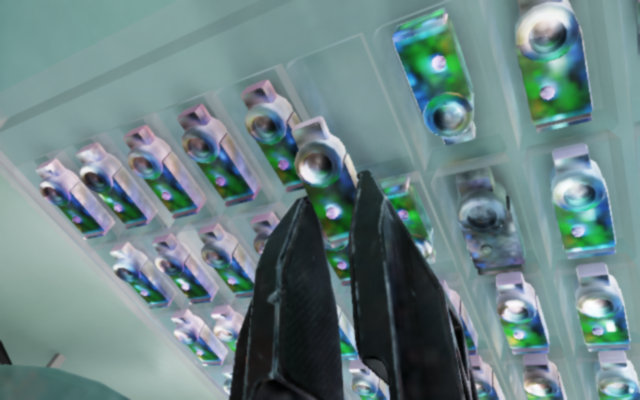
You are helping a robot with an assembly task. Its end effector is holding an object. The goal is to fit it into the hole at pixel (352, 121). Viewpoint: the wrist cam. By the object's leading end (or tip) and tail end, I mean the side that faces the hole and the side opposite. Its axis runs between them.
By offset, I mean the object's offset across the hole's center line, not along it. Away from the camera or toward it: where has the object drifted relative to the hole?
Away from it
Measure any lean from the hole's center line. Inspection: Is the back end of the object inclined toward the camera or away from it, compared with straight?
The back end is inclined 15° toward the camera.
